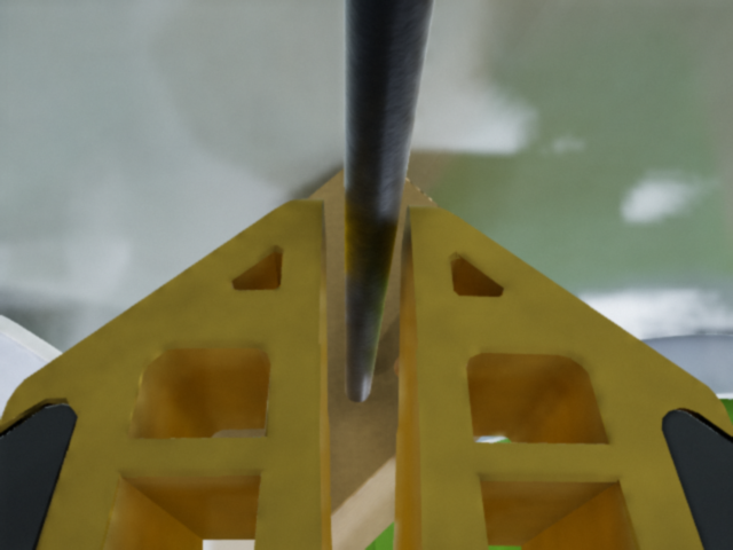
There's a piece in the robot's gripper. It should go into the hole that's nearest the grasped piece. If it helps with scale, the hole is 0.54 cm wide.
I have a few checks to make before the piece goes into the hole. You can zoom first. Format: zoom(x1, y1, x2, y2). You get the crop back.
zoom(240, 310, 430, 500)
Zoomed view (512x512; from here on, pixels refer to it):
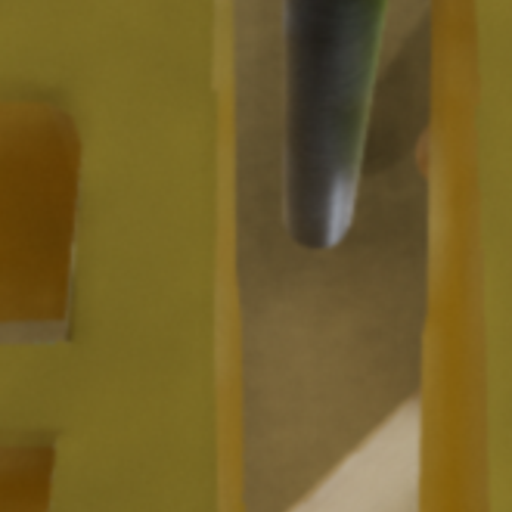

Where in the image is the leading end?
(316, 220)

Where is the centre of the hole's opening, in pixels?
(456, 152)

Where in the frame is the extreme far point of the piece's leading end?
(307, 188)

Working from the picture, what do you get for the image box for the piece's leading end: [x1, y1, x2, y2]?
[282, 187, 351, 253]

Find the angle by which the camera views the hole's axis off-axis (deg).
20°

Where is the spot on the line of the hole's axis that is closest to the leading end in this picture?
(454, 140)

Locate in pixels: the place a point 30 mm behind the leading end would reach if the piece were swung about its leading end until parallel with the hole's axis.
(244, 44)

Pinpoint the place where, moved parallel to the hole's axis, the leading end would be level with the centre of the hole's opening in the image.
(321, 230)

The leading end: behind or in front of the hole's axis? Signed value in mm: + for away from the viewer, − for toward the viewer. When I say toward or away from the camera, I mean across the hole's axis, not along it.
-2

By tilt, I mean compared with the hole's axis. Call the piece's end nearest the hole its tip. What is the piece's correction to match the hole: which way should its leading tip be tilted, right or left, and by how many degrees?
Right, 8 degrees

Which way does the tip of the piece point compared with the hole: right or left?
Left

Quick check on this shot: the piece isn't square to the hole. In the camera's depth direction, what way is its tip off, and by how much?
Away from the camera, 4°

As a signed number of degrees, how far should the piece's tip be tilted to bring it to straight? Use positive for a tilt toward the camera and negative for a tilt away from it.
+4°

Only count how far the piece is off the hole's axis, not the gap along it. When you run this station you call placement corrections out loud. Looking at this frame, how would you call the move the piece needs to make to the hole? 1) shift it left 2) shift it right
2
